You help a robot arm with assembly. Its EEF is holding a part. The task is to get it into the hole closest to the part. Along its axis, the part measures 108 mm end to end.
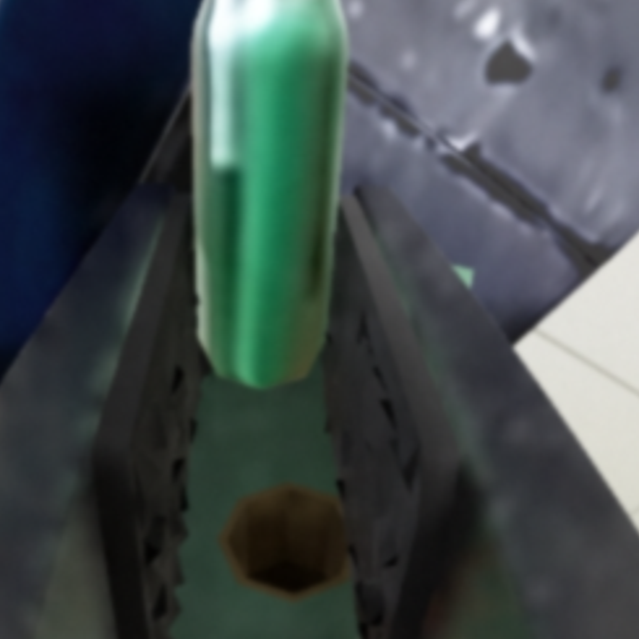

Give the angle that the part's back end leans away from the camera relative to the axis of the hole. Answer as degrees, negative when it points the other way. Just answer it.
-1
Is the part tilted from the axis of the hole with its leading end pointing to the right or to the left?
Left
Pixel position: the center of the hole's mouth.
[291, 538]
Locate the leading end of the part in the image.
[261, 353]
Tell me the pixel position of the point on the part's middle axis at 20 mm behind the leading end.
[266, 199]
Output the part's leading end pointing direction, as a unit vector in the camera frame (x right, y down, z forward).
[-0.02, 0.77, 0.64]
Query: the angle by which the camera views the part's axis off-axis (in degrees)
47 degrees
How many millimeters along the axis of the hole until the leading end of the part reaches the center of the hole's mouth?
37 mm
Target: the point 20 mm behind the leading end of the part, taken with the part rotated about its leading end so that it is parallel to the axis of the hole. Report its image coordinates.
[260, 197]
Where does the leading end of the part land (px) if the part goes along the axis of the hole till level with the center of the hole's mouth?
[262, 538]
